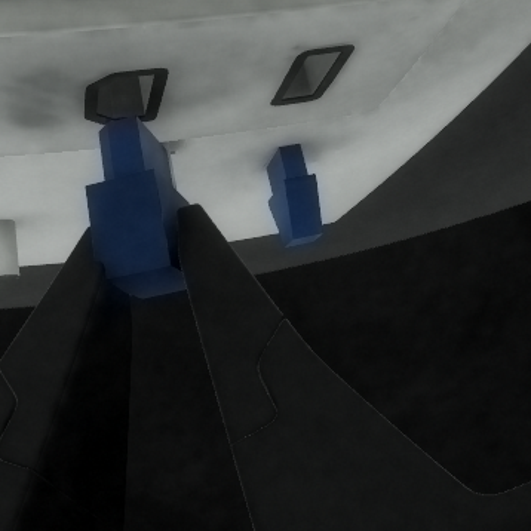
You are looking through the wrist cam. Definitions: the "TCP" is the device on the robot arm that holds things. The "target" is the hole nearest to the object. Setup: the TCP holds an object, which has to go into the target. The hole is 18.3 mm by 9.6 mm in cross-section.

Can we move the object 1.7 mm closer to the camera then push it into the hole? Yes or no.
No. Tilt the object's tail end 3° farther from the camera, pivoting on its leading end. Roll it 22° clockwise, as seen from its tail end. Then make that move, and push it straight in.
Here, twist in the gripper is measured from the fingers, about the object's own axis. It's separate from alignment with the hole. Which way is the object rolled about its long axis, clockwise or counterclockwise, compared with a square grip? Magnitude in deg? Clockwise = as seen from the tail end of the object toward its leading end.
7° counterclockwise
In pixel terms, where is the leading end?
(131, 138)
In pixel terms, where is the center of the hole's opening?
(123, 100)
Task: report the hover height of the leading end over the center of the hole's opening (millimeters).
7.1
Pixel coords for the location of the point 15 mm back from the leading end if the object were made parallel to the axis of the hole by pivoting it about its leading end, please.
(143, 217)
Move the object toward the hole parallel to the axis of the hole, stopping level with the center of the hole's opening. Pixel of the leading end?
(126, 103)
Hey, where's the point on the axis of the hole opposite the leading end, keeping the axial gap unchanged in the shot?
(129, 135)
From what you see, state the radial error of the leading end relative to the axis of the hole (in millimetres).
1.7
